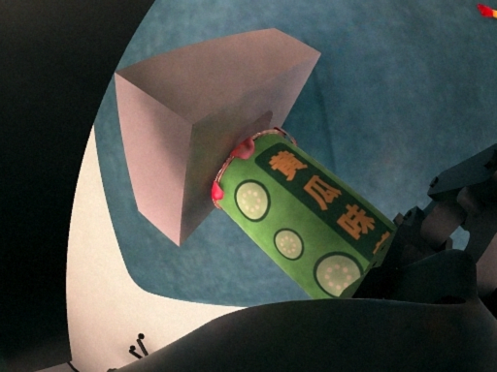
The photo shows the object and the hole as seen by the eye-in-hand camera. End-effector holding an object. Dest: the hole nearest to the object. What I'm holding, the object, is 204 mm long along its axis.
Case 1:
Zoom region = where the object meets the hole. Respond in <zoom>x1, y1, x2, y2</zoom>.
<zoom>90, 92, 370, 372</zoom>
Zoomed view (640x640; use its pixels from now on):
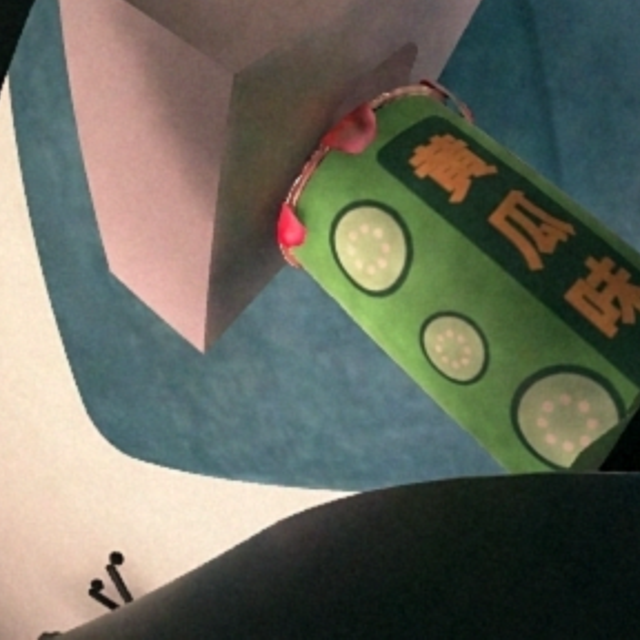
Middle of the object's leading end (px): (370, 179)
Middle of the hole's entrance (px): (351, 138)
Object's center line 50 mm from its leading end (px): (496, 288)
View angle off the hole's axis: 78°
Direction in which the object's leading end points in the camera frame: [-0.66, -0.61, 0.43]
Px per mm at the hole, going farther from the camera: 0.7
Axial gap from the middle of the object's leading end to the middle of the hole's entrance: 12.9 mm
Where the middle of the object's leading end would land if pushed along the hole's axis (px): (336, 154)
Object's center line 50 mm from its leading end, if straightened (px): (504, 277)

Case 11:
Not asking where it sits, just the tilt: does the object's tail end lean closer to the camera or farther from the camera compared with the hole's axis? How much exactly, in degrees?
Closer, 20°

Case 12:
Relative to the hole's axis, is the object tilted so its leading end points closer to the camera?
No

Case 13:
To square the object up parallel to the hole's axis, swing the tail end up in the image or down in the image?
Up

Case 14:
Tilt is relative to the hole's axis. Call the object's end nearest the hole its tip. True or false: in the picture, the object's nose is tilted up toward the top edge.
True

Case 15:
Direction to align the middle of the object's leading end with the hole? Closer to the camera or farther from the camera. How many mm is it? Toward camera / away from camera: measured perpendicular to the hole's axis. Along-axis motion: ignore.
Hard to tell from this view: probably between 0.0 mm and 15.0 mm farther. A closer look or another angle would help.
